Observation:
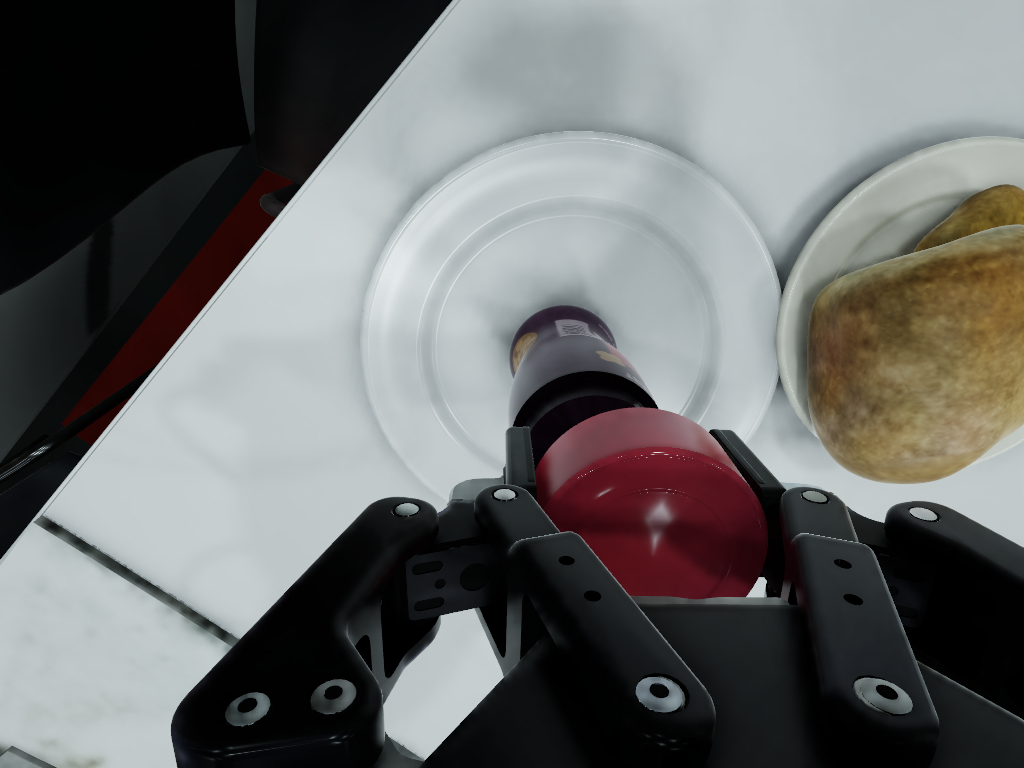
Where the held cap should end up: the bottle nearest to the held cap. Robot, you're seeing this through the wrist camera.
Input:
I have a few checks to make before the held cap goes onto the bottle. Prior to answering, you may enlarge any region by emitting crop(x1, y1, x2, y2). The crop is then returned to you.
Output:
crop(410, 300, 750, 640)
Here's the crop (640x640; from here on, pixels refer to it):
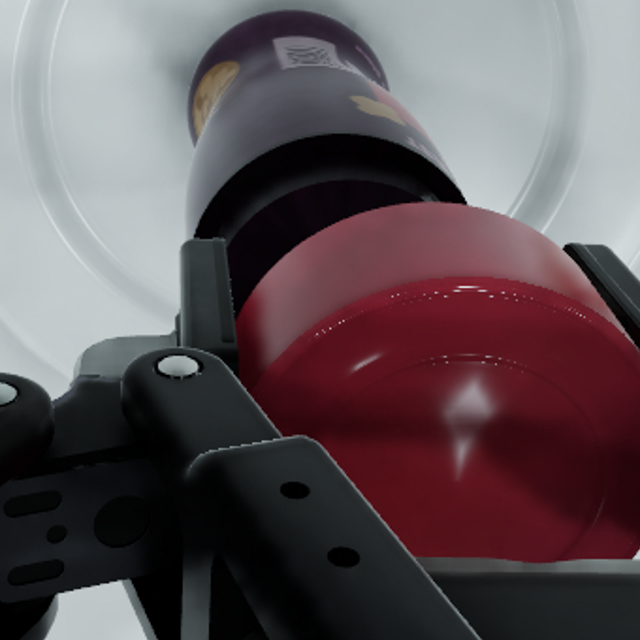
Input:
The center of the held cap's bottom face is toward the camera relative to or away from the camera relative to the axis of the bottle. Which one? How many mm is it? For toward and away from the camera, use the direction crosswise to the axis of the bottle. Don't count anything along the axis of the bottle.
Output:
Toward, 4.6 mm
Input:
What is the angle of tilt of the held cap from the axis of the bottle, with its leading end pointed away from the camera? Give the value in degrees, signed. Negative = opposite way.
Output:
-1
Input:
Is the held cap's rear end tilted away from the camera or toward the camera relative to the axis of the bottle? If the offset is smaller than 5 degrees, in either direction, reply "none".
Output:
none
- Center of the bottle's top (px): (344, 304)
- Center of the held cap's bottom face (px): (416, 378)
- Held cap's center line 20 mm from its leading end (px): (448, 473)
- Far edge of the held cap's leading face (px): (463, 529)
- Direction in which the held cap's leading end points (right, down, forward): [0.00, -0.36, 0.93]
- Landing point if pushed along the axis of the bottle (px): (375, 266)
